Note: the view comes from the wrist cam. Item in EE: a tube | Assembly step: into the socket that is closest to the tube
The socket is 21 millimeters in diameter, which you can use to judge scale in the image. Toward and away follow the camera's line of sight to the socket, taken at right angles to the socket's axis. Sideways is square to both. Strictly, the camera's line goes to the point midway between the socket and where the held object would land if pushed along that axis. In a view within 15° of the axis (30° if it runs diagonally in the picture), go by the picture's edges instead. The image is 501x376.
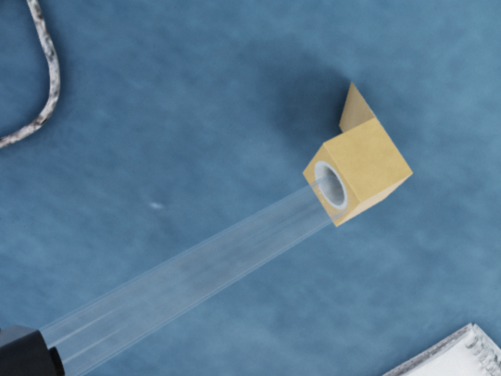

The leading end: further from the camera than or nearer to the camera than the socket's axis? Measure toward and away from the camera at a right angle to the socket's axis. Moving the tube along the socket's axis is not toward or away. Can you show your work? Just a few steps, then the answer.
Leading end at x=335, y=194, socket at x=330, y=185
Gap along the axis ≈ 4.7 mm
Pushed straight in, it lands at x=343, y=190
Its miss has a component of 8.6 px nearer to the camera
Scale that way ≈ 0.96 px/mm
Offset = 8.6 / 0.96 = 9.0 mm
Answer: Nearer
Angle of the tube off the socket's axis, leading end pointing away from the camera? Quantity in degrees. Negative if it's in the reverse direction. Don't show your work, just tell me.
14
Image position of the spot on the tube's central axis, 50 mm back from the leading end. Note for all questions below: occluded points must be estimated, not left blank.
x=251, y=242
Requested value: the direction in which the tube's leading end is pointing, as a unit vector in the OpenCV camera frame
[0.69, -0.28, 0.66]
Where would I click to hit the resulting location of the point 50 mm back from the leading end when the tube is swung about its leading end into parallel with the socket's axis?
x=240, y=247
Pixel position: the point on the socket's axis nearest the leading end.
x=322, y=189
